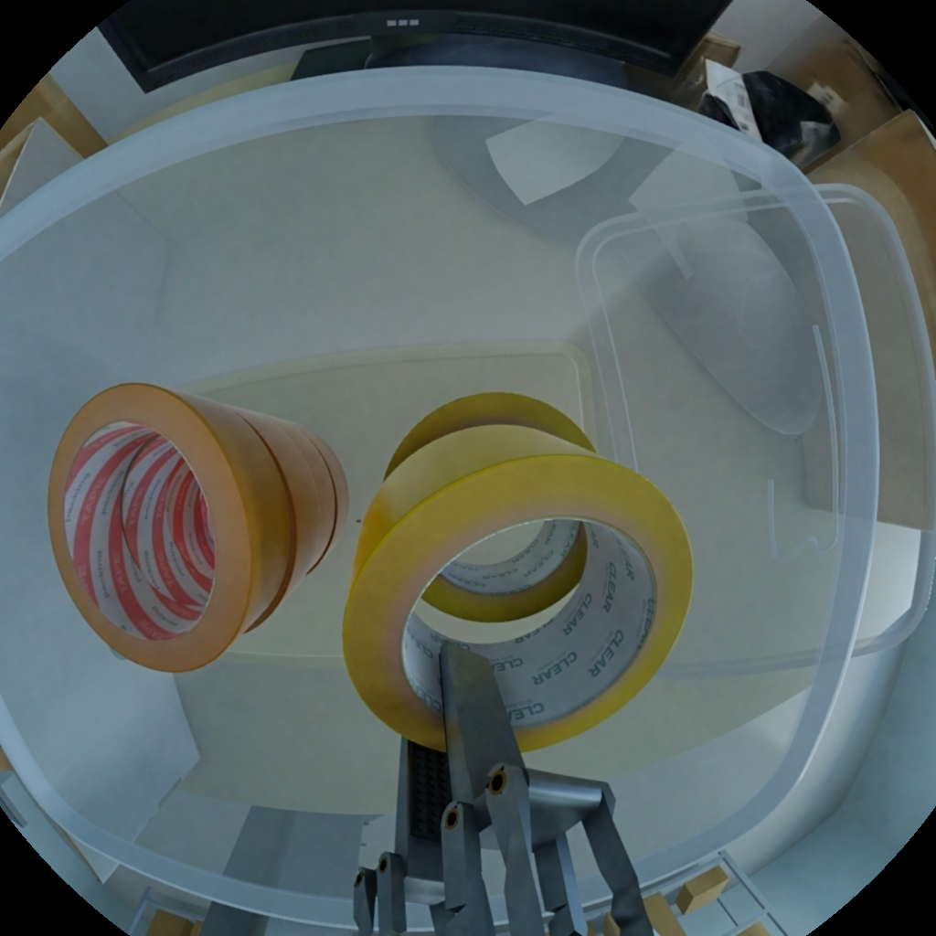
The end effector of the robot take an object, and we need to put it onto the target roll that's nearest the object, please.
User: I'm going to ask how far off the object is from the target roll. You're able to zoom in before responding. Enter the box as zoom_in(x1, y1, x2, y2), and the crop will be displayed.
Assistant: zoom_in(200, 290, 730, 820)
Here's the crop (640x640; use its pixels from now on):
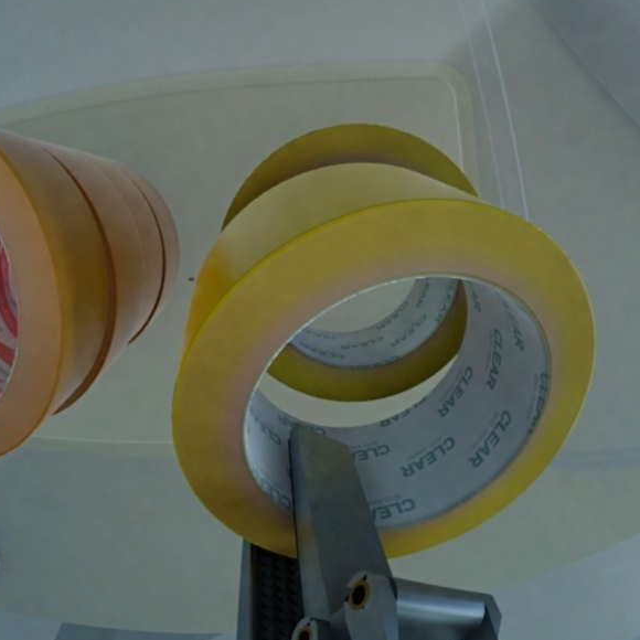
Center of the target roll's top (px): [362, 268]
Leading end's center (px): [356, 326]
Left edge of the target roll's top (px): [215, 270]
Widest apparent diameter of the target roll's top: 282 px
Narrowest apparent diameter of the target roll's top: 273 px
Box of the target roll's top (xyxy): [216, 122, 494, 401]
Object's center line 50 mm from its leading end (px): [397, 404]
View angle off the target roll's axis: 13.8°
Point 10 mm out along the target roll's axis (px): [367, 272]
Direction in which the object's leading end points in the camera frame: [-0.17, -0.23, 0.96]
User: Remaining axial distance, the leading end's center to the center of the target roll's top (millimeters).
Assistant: Hard to tell when looking along the axis: roughly 12 to 33 mm. A side view would settle it.
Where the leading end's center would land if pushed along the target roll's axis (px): [347, 313]
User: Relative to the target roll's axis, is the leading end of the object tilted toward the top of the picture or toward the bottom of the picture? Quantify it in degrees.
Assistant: Up, 11.2°
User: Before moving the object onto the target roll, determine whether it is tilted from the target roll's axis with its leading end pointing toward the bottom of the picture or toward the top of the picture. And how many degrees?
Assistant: Up, 11.2°
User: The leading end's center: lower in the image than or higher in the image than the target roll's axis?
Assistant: Lower
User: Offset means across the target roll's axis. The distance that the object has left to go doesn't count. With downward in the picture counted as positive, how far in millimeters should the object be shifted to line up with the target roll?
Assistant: -18 mm
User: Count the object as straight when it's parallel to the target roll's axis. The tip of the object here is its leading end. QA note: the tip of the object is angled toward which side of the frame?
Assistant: Left
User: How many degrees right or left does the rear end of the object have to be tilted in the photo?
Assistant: 3.7° left.
